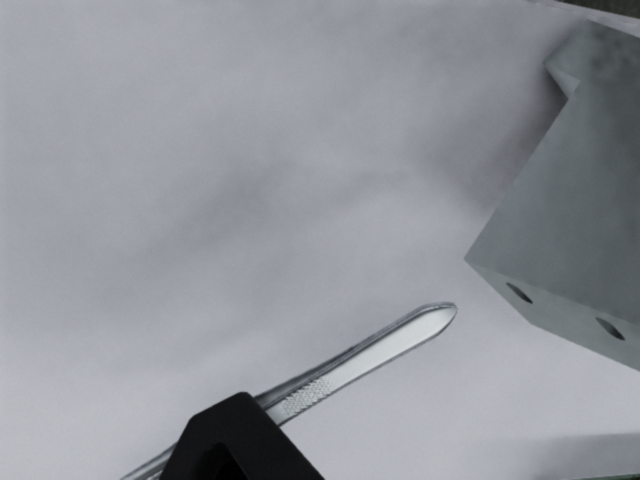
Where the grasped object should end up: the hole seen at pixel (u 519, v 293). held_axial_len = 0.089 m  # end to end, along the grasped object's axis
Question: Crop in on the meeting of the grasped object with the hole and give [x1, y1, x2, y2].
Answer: [280, 130, 590, 440]
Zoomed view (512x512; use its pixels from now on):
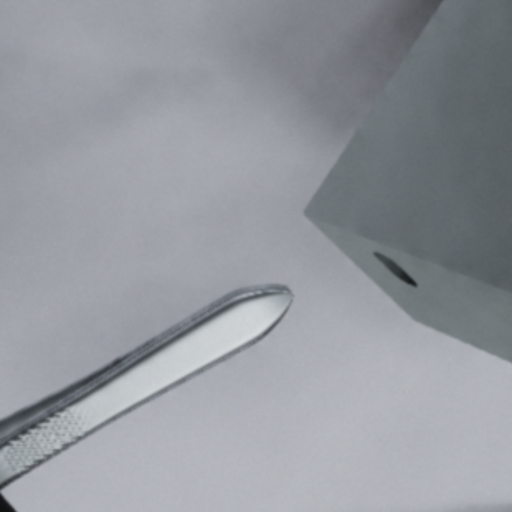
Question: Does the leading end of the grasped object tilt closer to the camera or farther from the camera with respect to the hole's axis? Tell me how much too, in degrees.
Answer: Closer, 3.8°
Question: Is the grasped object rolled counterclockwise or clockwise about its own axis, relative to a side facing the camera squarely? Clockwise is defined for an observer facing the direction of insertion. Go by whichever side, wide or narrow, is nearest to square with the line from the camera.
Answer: Clockwise
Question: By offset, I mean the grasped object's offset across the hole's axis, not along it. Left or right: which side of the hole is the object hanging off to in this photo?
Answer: left
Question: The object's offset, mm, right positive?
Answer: -9.6 mm
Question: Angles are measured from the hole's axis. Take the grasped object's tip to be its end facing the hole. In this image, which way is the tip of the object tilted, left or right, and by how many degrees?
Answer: Right, 26.8 degrees
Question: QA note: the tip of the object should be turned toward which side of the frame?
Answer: Left
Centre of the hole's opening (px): x=395, y=269
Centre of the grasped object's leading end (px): x=290, y=291
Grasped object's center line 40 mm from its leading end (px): x=21, y=442
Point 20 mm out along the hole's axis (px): x=311, y=399
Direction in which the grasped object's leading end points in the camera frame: [0.86, -0.50, -0.05]
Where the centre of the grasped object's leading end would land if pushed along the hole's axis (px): x=331, y=227
